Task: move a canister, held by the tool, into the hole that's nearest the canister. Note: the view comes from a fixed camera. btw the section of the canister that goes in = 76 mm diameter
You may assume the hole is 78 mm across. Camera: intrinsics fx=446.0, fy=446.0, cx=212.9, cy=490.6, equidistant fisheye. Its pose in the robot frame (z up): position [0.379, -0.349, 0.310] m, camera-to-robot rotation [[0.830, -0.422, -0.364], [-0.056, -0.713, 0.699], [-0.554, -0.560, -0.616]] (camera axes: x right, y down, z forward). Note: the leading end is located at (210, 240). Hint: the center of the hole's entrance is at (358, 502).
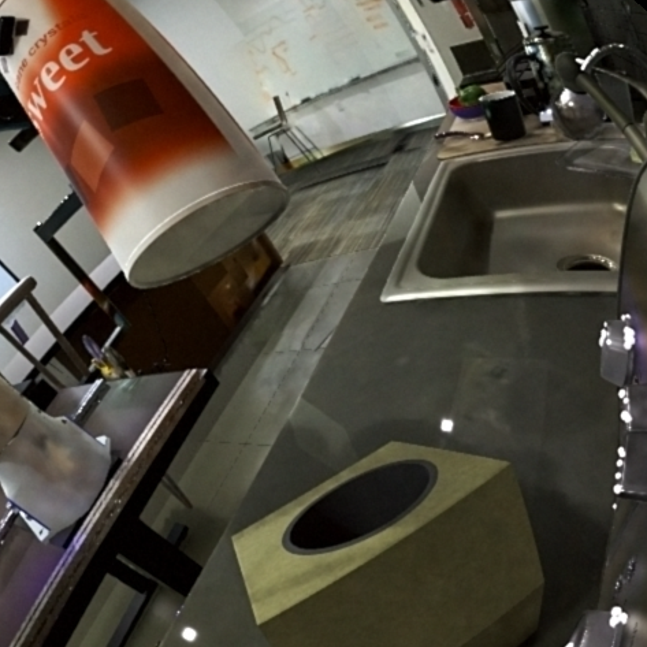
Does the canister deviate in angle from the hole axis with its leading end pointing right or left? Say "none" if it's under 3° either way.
none
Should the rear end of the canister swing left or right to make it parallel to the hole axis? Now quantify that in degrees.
left, 1°
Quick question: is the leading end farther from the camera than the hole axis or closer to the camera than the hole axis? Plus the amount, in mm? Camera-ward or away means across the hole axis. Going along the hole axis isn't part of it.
closer, 28.0 mm
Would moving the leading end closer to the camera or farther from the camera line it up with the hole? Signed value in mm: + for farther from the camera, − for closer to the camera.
28.0
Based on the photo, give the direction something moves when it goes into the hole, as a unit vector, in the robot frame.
[0.00, -0.51, -0.86]
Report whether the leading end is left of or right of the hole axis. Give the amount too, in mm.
right, 1.1 mm
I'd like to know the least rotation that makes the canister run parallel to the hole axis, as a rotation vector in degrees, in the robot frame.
[-1, -1, 1]
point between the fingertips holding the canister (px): (90, 35)
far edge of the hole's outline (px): (347, 482)
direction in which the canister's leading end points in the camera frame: [0.49, 0.85, 0.19]
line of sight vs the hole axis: 70°
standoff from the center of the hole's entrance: 137.5 mm
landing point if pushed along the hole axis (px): (369, 521)
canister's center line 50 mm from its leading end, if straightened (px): (153, 156)
